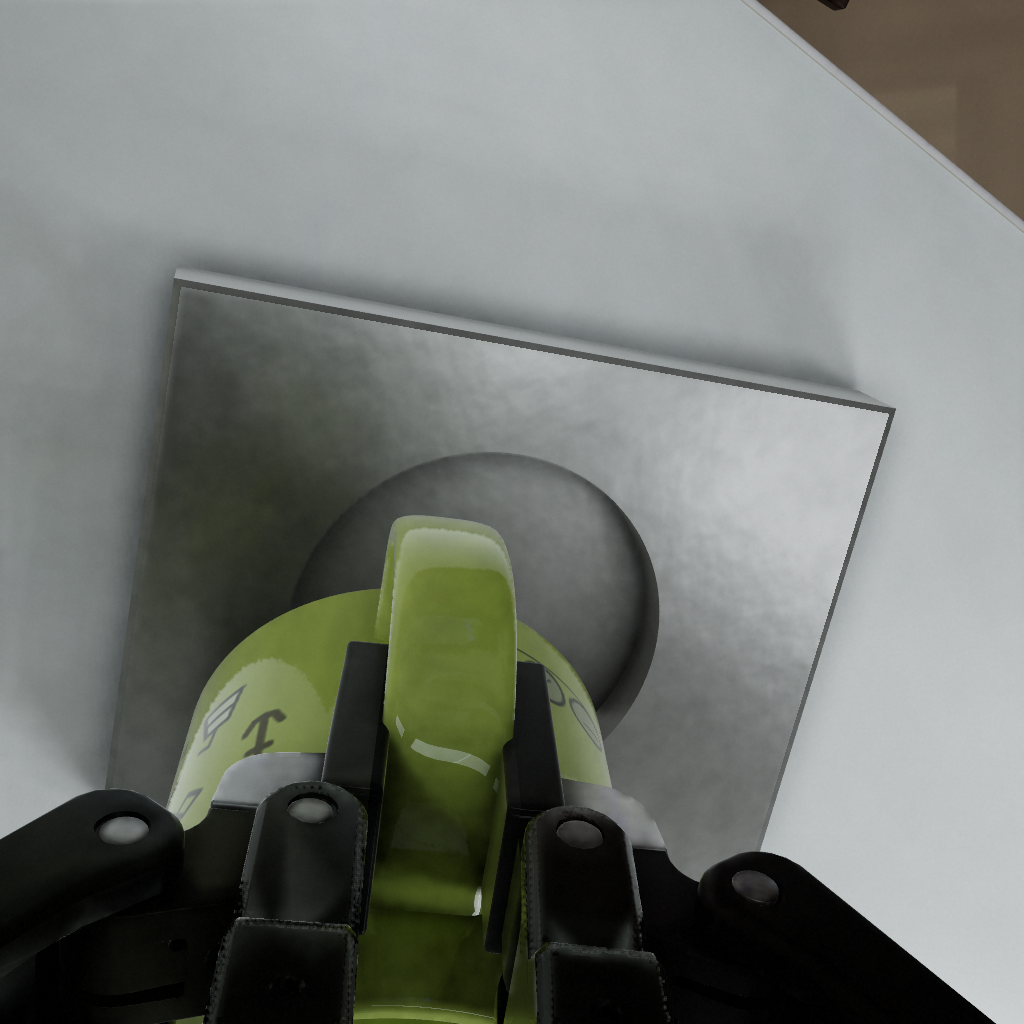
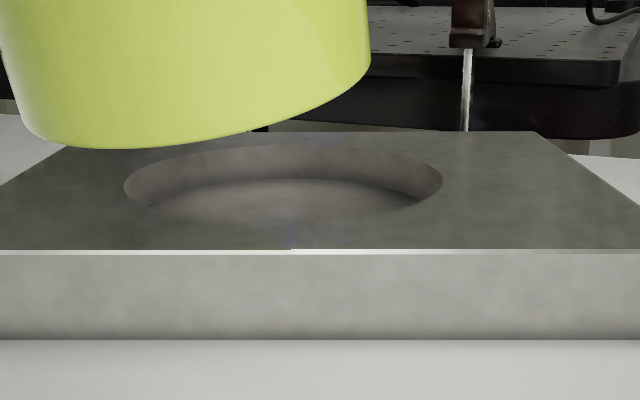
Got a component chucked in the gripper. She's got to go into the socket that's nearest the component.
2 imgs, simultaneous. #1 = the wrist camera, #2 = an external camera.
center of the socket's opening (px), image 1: [478, 635]
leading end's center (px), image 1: [397, 759]
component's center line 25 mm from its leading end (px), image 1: [393, 848]
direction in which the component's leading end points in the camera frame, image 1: [-0.05, -0.48, 0.88]
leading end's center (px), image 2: [200, 79]
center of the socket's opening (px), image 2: [284, 176]
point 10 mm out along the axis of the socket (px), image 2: [284, 140]
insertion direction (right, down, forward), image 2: [0.01, 0.96, 0.27]
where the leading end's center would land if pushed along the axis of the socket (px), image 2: [205, 192]
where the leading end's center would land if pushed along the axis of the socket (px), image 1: [381, 696]

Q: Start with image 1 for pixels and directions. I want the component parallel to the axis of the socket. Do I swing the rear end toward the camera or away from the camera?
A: toward

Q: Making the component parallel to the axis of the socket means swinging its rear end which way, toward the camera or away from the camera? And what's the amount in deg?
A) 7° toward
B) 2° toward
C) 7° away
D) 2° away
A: A

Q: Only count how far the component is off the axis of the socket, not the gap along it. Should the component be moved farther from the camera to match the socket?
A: No

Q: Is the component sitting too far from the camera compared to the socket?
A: Yes

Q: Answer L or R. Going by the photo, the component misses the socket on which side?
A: L

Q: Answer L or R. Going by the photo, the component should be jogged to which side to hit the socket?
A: R

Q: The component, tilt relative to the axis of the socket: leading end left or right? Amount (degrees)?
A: 11° right

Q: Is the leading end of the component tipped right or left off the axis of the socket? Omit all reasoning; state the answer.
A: right

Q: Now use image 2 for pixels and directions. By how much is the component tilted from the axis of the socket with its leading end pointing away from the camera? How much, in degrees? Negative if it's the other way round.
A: +11

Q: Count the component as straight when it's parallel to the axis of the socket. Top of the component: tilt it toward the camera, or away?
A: Away

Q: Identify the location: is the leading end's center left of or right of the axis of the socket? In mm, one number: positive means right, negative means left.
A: -20.9

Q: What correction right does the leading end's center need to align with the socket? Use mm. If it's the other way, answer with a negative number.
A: +20.9
